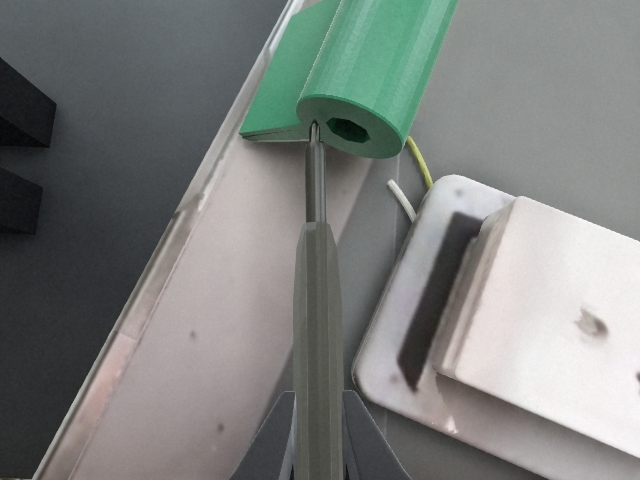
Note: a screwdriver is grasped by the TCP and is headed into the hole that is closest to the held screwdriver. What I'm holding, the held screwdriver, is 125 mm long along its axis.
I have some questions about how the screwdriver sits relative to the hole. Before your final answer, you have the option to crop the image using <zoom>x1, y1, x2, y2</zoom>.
<zoom>210, 60, 410, 260</zoom>
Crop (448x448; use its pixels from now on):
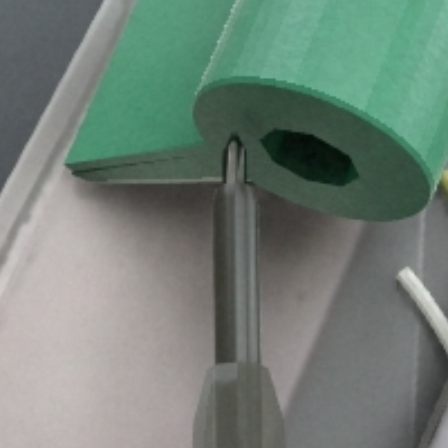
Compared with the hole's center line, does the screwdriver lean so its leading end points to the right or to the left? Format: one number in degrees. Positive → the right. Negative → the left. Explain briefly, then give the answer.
Leading end at [234, 128]
30 mm back along its center line: [237, 368]
If it were straight, that would be at [139, 351]
The difference has a component of 97.1 px to the right
At about 8.57 px/mm, that's 97.1 / 8.57 = 11.3 mm
Its tail end leans asin(11.3 / 30) = 22° that way, so its leading end points to the left
=> -22
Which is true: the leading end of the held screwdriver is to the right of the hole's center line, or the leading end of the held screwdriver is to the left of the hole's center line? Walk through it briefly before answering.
Leading end at [234, 128], hole at [309, 158]
Gap along the axis ≈ 0.4 mm
Pushed straight in, it lands at [235, 125]
Its miss has a component of 81.1 px to the left
Scale that way ≈ 8.18 px/mm
Offset = 81.1 / 8.18 = 9.9 mm
=> Left
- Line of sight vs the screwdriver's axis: 65°
